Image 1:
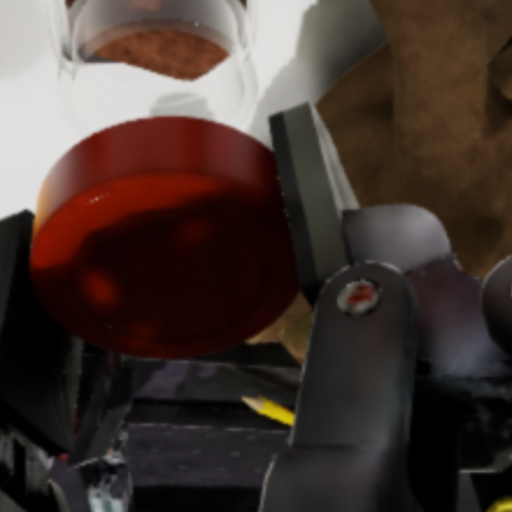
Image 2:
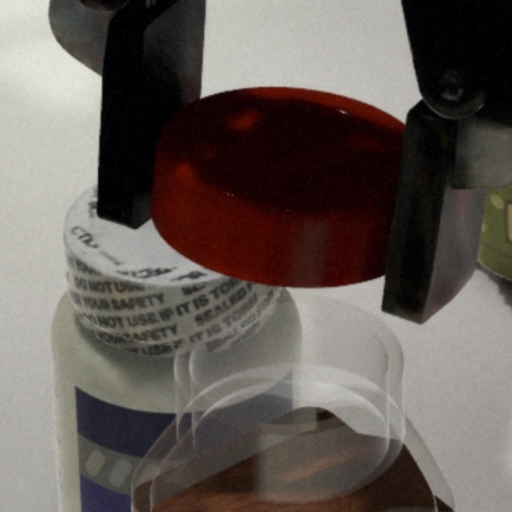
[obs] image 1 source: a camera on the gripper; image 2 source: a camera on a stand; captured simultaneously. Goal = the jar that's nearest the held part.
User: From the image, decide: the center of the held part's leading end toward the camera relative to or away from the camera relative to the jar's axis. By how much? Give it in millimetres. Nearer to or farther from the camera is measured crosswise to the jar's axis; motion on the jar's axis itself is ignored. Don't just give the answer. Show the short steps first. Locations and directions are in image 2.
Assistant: Image 2: leading end at [287, 221], jar at [289, 361]
Image 1: leading end at [169, 218], jar at [159, 96]
Let g be the gap along the axis, d the offset away from image 2's camera, and s the offset to the right in image 2
s ≈ 0.4 mm
In image 2 it looks 22.5 mm out along the axis: 0.79 g + 0.61 d = 22.5
In image 1 it looks 20.5 mm out along the axis: 0.72 g - 0.42 d - 0.55 s = 20.5
Solving: g = 28.7 mm, d = -0.2 mm
Answer: 0.2 mm toward
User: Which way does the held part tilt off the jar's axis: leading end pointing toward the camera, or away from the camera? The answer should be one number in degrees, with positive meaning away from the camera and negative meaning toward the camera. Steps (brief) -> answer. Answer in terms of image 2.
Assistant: If it were straight, the held part would be seen about 54° from end-on
It's seen about 62° from end-on
Its rear end leans 62 - 54 = 8° away from the camera, so its leading end points toward the camera
Answer: -8
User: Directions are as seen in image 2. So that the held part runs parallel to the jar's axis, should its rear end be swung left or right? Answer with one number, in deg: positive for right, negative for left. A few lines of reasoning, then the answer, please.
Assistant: Leading end at [287, 221]
10 mm back along its center line: [293, 167]
If it were straight, that would be at [285, 170]
The difference has a component of 7.3 px right
At about 6.25 px/mm, that's 7.3 / 6.25 = 1.2 mm
Its rear end leans asin(1.2 / 10) = 7° that way, so its leading end points left
Answer: -7
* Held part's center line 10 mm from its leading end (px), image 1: [170, 262]
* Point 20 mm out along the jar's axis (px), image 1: [164, 179]
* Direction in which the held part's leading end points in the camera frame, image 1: [-0.06, -0.67, 0.74]
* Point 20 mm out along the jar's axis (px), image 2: [286, 263]
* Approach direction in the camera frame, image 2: [0.02, 0.80, 0.60]
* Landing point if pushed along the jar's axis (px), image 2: [291, 362]
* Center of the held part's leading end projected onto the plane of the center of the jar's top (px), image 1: [161, 95]
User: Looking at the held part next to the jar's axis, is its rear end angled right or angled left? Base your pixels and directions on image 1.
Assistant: Left
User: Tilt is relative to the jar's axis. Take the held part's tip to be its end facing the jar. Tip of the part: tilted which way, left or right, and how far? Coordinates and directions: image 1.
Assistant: 2° to the right
